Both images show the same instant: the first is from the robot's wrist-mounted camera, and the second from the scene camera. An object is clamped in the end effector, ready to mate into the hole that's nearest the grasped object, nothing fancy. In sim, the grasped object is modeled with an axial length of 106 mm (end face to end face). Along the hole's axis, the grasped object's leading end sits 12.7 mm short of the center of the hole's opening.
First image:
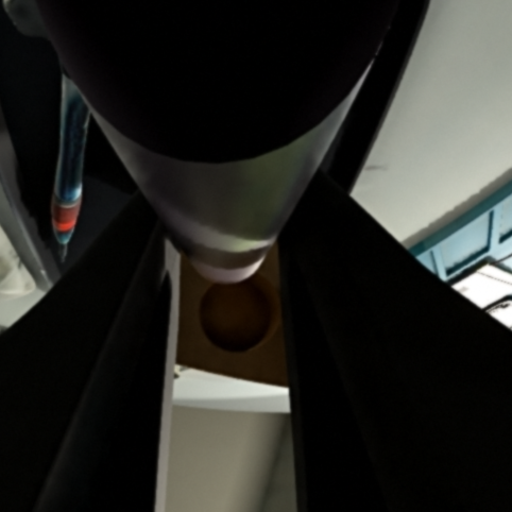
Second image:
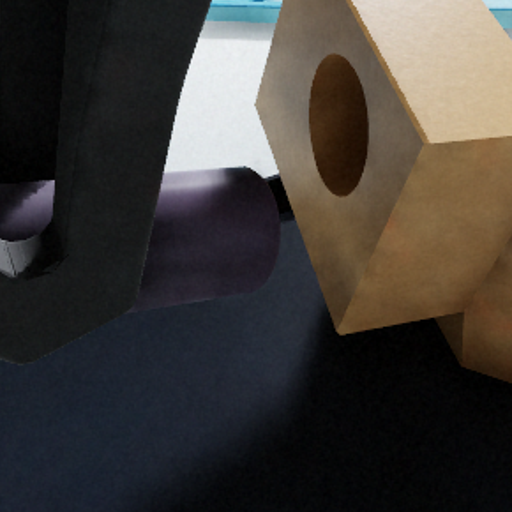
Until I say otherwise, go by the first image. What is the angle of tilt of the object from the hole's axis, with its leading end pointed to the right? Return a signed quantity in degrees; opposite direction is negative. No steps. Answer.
7.4
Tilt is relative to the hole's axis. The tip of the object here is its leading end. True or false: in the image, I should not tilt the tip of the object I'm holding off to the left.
False
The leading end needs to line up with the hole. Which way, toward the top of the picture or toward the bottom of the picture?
down
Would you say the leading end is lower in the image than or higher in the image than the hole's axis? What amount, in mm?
higher, 13.0 mm
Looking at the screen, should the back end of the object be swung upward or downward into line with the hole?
upward
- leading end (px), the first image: (226, 244)
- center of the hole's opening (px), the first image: (239, 309)
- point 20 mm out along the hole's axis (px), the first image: (254, 295)
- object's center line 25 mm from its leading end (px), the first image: (225, 218)
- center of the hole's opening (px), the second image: (337, 126)
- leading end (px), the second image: (252, 229)
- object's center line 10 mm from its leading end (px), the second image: (186, 237)
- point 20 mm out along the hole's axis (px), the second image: (202, 137)
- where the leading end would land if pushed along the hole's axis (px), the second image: (334, 218)
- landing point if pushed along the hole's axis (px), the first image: (219, 259)
